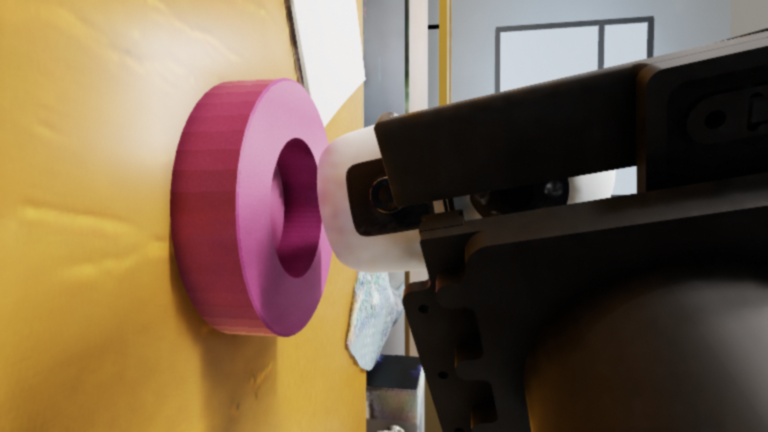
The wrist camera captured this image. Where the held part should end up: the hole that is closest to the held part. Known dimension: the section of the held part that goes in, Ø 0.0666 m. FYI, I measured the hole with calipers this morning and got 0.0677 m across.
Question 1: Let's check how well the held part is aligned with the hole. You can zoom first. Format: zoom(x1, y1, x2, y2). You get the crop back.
zoom(190, 40, 500, 350)
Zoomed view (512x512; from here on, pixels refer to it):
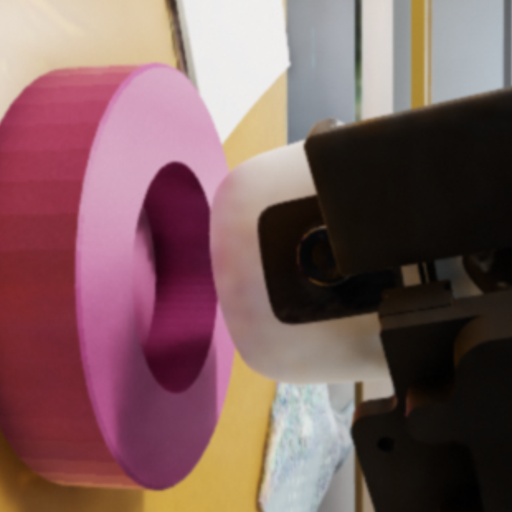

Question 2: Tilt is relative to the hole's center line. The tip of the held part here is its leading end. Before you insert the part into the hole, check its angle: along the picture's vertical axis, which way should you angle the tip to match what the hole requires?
Up

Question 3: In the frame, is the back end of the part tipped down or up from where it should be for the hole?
up

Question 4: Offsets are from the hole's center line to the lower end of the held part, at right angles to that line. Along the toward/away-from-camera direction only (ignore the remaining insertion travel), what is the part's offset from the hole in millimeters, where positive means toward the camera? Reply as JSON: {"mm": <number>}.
{"mm": 5.6}

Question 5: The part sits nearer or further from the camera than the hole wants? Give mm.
Nearer, 5.6 mm.

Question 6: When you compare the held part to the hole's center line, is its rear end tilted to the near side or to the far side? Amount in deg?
near side, 1°

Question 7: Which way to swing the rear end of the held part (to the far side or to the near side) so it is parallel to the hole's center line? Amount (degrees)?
far side, 1°
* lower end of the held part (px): [243, 276]
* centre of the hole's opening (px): [182, 277]
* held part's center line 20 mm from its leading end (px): [312, 264]
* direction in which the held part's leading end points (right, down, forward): [-0.97, 0.17, 0.19]
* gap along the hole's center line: 20.5 mm
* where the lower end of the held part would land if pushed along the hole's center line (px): [175, 276]
